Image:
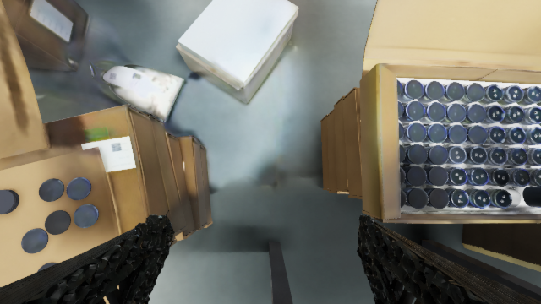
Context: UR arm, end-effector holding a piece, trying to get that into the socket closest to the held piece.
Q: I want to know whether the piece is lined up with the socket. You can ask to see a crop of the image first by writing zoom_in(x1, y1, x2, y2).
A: zoom_in(441, 130, 541, 230)
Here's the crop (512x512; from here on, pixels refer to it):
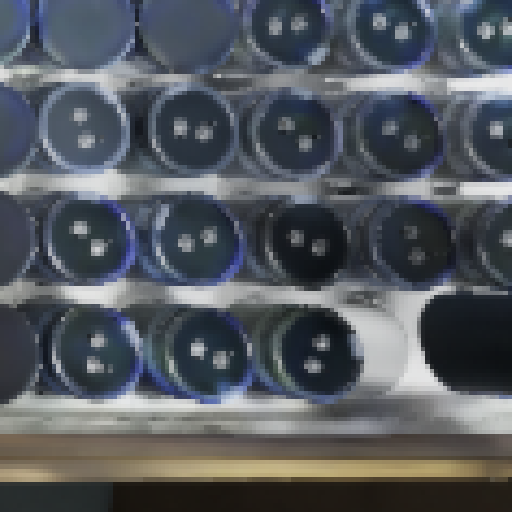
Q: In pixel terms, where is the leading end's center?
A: (454, 340)
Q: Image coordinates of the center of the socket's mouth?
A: (362, 347)
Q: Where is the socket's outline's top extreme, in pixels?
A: (363, 299)
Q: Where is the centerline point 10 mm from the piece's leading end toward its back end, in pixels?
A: (493, 342)
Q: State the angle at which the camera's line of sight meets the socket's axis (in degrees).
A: 53.8
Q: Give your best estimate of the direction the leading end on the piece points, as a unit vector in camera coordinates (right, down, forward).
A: [-0.15, 0.16, 0.98]
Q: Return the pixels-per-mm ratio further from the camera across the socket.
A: 2.3
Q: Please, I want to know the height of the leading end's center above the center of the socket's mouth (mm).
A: 21.5
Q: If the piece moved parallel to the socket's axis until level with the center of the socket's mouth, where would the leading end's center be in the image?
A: (381, 332)
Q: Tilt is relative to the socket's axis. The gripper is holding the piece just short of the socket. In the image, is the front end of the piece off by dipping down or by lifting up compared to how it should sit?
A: down
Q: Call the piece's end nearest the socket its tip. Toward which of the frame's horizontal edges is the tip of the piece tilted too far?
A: Toward the bottom edge
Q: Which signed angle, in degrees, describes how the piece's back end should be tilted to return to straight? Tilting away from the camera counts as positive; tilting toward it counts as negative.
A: -6.2°
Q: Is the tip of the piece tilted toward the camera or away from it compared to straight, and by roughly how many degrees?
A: Toward the camera, 6.2°
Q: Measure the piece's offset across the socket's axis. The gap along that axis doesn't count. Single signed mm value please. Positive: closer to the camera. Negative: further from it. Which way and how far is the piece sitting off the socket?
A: -7.9
